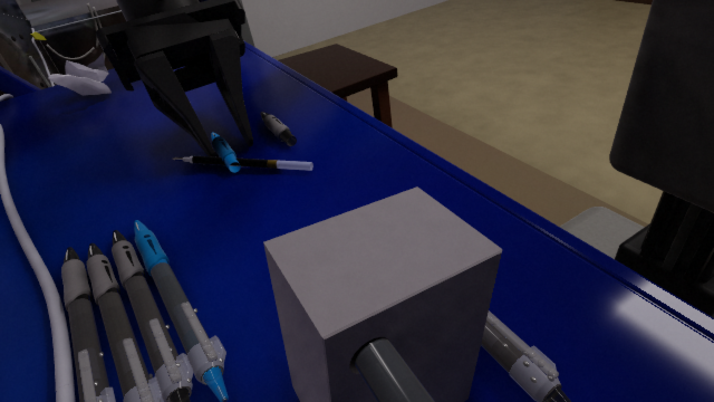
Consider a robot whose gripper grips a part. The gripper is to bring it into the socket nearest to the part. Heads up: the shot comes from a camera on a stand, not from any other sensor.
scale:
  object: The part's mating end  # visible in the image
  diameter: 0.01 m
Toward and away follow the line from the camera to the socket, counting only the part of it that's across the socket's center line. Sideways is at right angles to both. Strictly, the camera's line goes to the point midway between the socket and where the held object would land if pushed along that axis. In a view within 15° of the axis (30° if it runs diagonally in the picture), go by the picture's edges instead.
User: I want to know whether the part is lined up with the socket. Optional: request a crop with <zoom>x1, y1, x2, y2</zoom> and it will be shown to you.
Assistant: <zoom>310, 272, 440, 402</zoom>
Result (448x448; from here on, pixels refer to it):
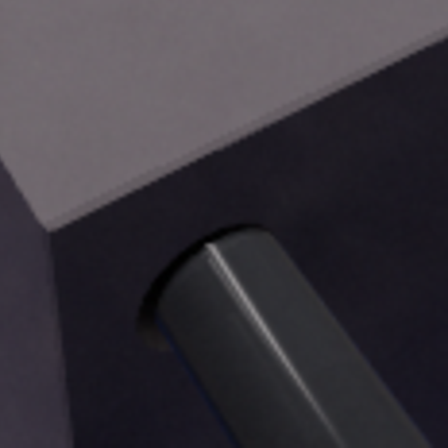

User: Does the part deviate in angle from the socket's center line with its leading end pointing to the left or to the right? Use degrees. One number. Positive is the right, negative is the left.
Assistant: 0.9

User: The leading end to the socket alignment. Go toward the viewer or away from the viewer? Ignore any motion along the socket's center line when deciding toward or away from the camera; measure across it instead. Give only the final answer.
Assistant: away
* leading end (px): (218, 283)
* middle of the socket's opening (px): (209, 287)
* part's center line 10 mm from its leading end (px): (300, 403)
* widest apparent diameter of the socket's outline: 169 px
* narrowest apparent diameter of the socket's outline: 85 px
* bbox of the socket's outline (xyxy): [136, 223, 278, 350]
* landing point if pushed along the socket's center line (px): (205, 266)
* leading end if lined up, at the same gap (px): (221, 304)
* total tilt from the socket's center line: 1.2°
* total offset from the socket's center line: 3 mm
